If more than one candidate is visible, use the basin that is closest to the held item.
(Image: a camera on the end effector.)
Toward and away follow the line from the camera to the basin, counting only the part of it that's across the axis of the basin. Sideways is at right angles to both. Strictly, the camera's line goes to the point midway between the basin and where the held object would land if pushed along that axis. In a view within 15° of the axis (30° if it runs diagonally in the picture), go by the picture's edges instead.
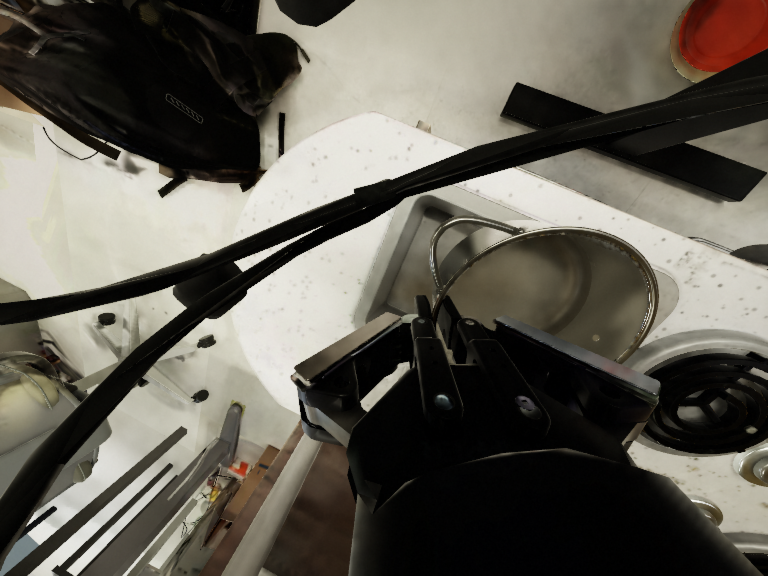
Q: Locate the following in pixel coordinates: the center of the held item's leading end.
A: (500, 287)
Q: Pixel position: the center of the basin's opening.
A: (489, 314)
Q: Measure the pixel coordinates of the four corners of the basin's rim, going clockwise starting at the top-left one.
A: (419, 190), (665, 295), (547, 417), (361, 328)
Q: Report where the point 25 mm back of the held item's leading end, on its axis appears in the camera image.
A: (511, 302)
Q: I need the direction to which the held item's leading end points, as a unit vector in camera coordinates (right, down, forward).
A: [0.12, -0.46, 0.88]
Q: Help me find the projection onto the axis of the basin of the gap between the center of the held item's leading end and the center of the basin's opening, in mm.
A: 21.8
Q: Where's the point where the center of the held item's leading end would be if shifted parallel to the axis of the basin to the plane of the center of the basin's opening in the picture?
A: (495, 280)
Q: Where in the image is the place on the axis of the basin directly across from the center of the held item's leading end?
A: (494, 324)
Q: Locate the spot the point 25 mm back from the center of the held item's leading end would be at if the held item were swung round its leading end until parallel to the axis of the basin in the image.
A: (509, 297)
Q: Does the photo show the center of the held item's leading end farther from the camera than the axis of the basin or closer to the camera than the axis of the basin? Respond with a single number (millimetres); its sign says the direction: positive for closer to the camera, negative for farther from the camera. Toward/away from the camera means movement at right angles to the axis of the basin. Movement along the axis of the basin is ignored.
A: 29.0
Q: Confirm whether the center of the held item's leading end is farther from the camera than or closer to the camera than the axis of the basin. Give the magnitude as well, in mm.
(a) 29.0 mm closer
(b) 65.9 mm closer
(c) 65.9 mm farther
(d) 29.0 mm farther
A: a
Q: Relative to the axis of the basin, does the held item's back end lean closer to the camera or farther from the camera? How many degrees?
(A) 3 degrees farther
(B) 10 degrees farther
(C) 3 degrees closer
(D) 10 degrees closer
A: B
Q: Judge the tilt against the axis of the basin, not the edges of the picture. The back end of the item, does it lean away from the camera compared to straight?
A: Yes
